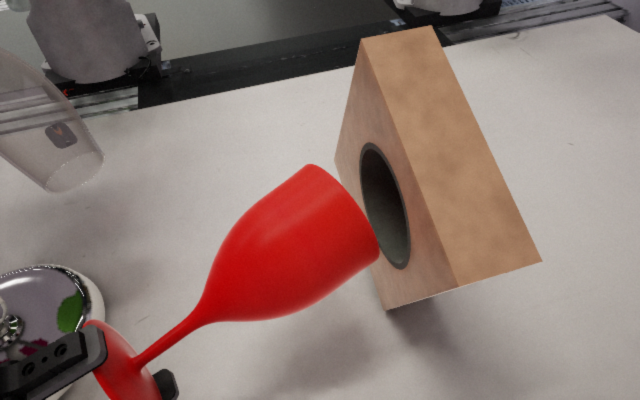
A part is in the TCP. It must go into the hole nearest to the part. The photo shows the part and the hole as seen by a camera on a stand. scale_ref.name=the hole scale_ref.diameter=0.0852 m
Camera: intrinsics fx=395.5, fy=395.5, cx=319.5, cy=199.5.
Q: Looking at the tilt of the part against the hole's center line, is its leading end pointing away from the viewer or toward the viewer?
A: Away
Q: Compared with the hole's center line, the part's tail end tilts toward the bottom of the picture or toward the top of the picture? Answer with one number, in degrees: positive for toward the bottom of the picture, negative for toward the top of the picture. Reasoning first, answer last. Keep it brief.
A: Leading end at [339, 213]
50 mm back along its center line: [282, 255]
If it were straight, that would be at [270, 231]
The difference has a component of 26.3 px toward the bottom of the picture
At about 1.47 px/mm, that's 26.3 / 1.47 = 17.9 mm
Its tail end leans asin(17.9 / 50) = 21° that way, so its leading end points toward the top of the picture
Final answer: +21
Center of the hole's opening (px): [381, 206]
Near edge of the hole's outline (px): [401, 201]
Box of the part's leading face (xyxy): [303, 163, 380, 260]
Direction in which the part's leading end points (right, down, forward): [0.78, -0.56, 0.28]
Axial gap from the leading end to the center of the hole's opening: 32.1 mm
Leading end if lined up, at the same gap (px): [339, 217]
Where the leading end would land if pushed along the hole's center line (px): [381, 202]
